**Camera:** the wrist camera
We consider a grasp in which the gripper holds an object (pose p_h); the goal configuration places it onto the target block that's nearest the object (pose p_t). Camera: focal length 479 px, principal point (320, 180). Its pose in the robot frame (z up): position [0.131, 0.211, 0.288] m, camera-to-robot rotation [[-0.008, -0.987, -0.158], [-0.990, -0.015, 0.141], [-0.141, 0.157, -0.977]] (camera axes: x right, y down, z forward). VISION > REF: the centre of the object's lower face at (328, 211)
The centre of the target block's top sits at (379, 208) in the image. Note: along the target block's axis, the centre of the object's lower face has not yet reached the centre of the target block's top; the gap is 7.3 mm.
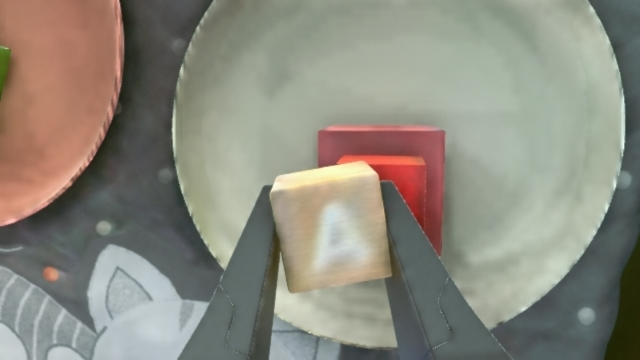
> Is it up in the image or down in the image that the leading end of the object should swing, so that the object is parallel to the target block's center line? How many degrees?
Up, 0.3°
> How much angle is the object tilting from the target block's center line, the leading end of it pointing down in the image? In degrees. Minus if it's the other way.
0.3
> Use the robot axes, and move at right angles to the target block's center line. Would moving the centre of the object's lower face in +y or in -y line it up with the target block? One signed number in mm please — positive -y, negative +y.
16.5
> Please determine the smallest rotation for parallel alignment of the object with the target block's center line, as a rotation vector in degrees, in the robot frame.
[-10, 0, 0]
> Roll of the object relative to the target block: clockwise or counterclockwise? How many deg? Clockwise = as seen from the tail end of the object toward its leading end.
Counterclockwise, 9.5°
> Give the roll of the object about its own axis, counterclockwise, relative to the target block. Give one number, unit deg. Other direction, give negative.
9.5
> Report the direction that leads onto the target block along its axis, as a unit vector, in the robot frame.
[0.00, 0.00, -1.00]
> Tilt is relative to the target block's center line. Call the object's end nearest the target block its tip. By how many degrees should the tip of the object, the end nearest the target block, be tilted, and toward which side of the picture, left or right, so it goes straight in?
9.7° to the right
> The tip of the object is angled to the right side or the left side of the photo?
It is angled to the left side.
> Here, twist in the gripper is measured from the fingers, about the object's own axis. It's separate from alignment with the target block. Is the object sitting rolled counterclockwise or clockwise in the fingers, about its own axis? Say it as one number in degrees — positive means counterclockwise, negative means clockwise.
8.2
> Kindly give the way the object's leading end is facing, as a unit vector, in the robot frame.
[0.00, 0.17, -0.99]
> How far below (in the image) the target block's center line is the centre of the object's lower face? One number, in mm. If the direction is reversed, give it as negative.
-0.1
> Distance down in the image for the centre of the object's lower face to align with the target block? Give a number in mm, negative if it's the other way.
0.1
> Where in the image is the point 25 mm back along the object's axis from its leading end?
(332, 231)
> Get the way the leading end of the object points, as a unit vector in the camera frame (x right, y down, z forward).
[-0.03, -0.15, 0.99]
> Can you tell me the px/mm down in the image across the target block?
2.9
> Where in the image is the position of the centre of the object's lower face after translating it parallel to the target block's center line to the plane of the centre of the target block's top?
(330, 206)
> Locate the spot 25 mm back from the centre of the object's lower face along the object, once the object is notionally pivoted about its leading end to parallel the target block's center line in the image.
(316, 231)
